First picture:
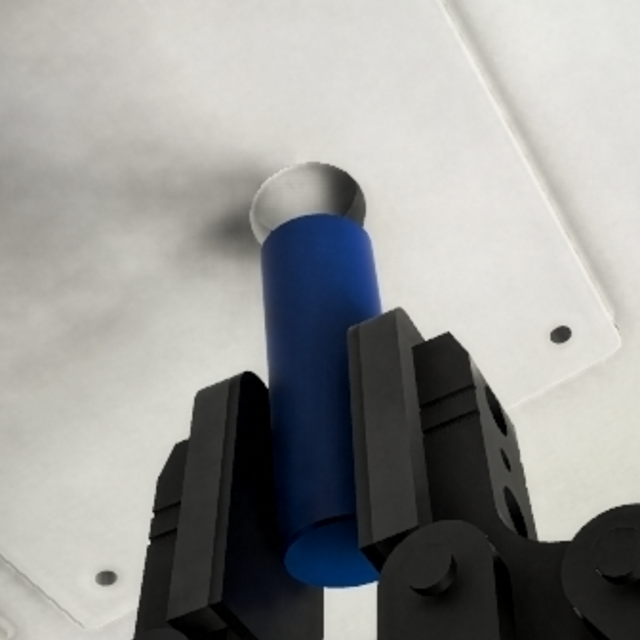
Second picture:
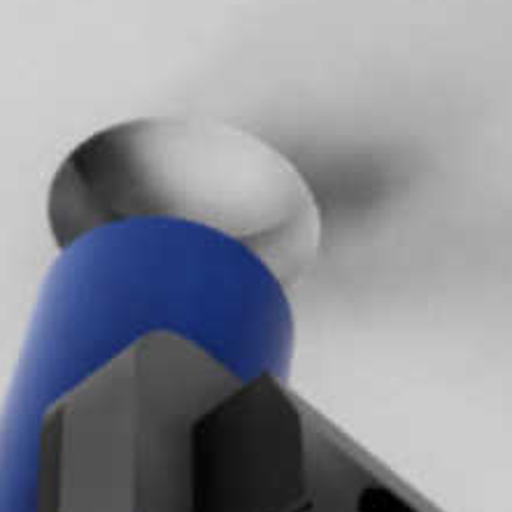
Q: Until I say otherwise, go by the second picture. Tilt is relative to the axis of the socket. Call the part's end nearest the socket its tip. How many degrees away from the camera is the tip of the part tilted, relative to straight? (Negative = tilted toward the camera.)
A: 13.2°

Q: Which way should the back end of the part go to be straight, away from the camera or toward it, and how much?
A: Away from the camera, 13.2 degrees.

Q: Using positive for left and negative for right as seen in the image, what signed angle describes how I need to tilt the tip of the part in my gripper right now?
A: 2.0°

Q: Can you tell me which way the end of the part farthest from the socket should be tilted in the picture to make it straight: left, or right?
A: Right
